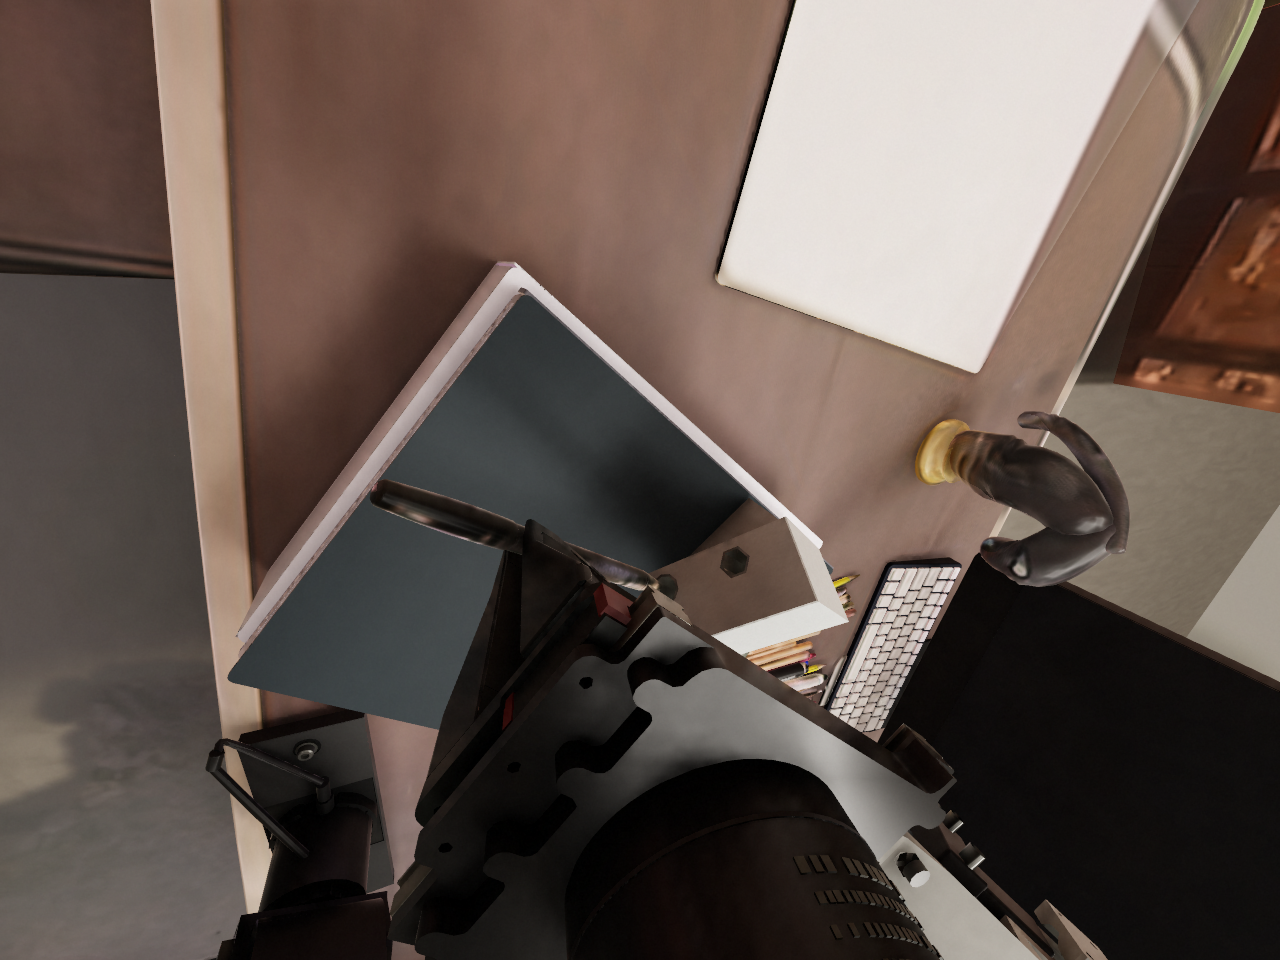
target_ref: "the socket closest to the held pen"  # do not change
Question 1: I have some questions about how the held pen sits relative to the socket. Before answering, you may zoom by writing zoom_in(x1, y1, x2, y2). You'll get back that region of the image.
zoom_in(620, 530, 720, 630)
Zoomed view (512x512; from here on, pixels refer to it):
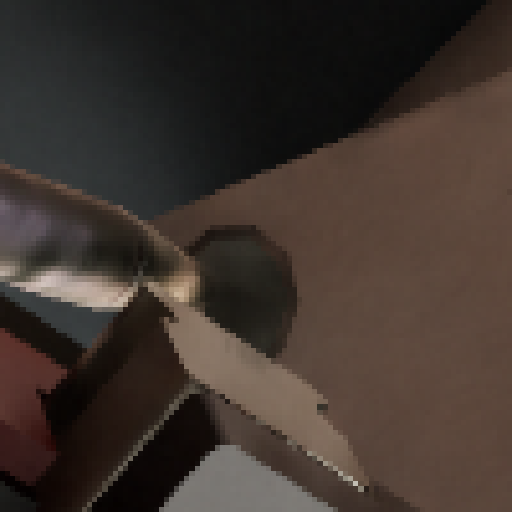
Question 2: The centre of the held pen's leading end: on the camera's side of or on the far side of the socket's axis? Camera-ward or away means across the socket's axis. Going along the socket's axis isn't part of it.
Far side
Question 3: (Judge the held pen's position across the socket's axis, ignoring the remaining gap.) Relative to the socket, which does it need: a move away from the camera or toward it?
toward
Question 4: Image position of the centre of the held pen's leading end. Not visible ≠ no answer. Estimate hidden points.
(199, 289)
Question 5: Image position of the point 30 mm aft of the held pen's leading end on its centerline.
(24, 229)
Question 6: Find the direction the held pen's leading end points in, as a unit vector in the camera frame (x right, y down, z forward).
[0.55, 0.35, 0.76]
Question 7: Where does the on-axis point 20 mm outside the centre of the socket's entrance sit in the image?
(115, 262)
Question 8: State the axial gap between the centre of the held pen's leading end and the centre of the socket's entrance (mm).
3 mm
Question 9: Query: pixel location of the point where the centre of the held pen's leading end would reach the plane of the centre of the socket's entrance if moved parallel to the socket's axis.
(213, 294)
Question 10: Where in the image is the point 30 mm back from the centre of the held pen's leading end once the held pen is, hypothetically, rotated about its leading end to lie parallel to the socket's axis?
(23, 221)
